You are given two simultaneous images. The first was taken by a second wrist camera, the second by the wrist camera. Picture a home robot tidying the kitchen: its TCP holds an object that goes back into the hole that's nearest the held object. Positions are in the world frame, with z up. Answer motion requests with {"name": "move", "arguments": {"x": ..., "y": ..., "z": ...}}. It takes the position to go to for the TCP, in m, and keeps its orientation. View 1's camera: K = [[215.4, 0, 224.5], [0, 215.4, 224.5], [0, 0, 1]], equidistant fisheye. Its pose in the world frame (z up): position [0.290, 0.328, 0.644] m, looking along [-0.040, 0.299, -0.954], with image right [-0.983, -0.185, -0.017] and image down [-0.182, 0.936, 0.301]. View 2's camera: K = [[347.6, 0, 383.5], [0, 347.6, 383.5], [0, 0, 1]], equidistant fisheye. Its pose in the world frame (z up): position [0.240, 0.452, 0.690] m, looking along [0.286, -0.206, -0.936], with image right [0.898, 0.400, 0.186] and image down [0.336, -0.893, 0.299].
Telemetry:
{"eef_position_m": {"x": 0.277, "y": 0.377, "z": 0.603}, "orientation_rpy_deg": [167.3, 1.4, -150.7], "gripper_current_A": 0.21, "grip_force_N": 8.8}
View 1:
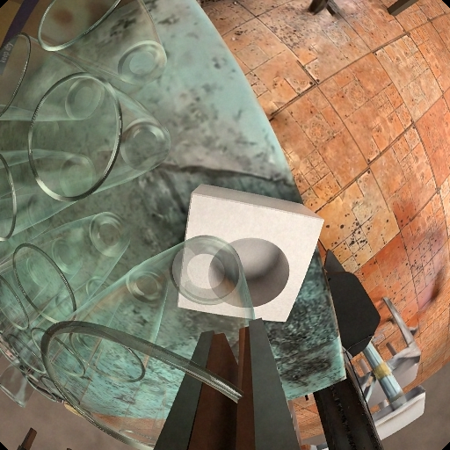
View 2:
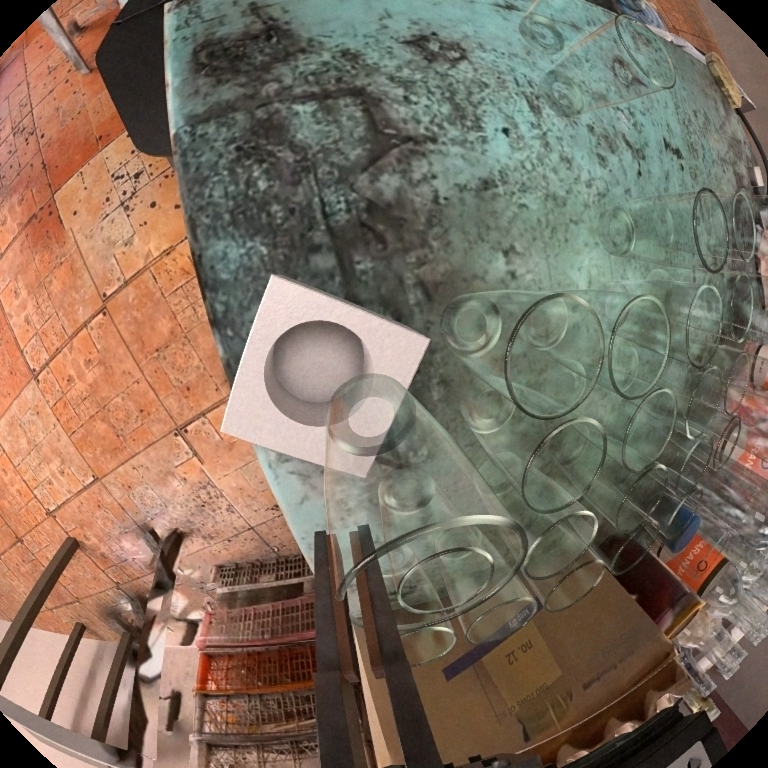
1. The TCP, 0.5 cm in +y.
{"name": "move", "arguments": {"x": 0.277, "y": 0.382, "z": 0.603}}
